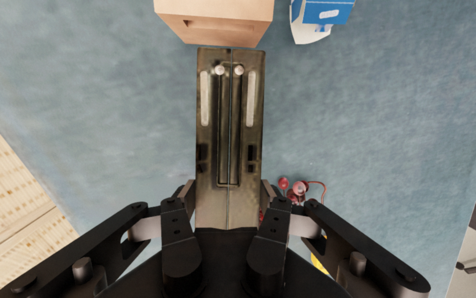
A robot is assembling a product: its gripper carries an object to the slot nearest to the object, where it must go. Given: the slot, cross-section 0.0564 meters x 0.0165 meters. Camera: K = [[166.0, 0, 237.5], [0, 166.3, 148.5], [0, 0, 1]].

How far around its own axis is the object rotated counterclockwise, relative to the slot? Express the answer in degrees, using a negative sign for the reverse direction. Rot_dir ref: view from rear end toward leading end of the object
1

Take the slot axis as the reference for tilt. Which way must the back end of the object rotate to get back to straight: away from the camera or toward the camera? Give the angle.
Away from the camera, 16°

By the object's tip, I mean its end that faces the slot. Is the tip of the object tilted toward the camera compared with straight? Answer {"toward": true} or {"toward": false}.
{"toward": false}

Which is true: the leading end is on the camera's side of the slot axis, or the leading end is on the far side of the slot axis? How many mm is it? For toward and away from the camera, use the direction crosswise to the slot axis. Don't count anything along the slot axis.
Can't tell exactly from this view: somewhere between 7.0 mm to the camera's side and 3.0 mm to the far side. A closer look or another angle would help.

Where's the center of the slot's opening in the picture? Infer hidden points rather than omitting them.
(220, 26)

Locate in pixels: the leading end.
(231, 53)

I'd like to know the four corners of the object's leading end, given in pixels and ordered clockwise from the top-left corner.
(196, 46), (266, 49), (262, 59), (200, 55)

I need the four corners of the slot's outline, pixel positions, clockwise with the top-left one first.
(182, 19), (255, 25), (252, 31), (187, 27)

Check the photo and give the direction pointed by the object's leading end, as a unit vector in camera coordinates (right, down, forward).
[0.03, -1.00, -0.06]

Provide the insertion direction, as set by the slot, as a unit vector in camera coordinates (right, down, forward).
[0.04, -0.94, -0.34]

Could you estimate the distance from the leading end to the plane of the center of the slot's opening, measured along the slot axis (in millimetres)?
19.3 mm

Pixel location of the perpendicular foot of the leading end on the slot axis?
(219, 52)

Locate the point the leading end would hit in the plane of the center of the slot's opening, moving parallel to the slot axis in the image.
(232, 26)

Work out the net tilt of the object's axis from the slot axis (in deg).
16 deg
